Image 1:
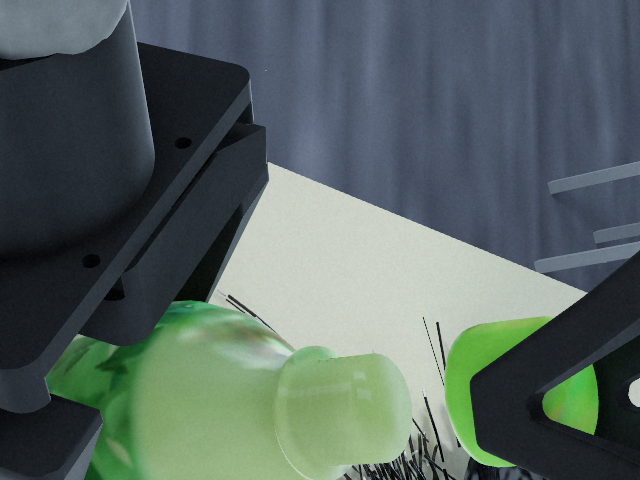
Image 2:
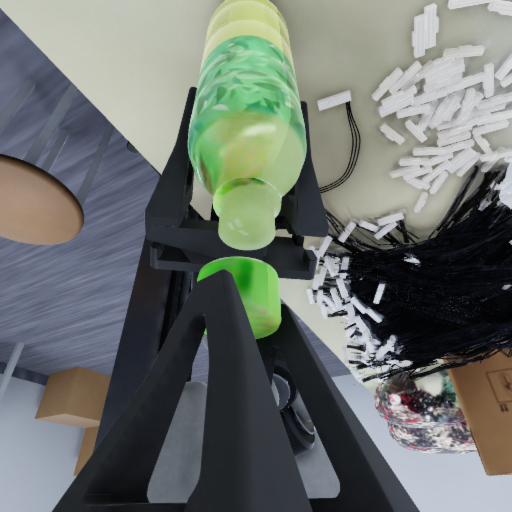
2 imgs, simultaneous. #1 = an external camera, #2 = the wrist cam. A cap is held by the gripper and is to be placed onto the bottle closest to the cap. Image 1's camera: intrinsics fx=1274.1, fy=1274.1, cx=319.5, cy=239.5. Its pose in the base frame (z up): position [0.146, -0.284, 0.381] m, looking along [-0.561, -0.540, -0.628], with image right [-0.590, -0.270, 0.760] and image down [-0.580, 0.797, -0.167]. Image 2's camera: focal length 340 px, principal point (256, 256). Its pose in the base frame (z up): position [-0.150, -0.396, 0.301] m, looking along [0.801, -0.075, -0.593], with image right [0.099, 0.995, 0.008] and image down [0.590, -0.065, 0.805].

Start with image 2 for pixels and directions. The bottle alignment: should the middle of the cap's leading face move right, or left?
right
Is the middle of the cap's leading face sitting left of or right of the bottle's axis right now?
left
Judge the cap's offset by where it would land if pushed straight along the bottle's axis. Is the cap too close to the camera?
Yes.
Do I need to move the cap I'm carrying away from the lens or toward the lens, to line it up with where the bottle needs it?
I need to move it away from the lens.
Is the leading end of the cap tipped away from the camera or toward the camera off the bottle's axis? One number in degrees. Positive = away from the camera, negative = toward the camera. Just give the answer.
-1.6
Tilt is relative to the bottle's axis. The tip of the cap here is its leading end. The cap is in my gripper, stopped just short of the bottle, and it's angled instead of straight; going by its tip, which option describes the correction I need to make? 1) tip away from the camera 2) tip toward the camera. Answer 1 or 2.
1
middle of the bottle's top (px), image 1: (380, 407)
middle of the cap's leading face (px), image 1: (485, 395)
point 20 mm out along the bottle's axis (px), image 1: (455, 399)
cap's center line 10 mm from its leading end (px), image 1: (526, 390)
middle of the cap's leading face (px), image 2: (238, 278)
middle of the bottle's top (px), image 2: (246, 233)
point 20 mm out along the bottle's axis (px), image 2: (246, 272)
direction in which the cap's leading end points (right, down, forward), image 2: [-0.01, -0.82, 0.57]
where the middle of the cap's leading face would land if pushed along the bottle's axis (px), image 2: (239, 228)
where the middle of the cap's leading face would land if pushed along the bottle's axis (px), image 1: (392, 405)
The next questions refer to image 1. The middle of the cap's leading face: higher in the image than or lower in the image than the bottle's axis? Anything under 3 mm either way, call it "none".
none
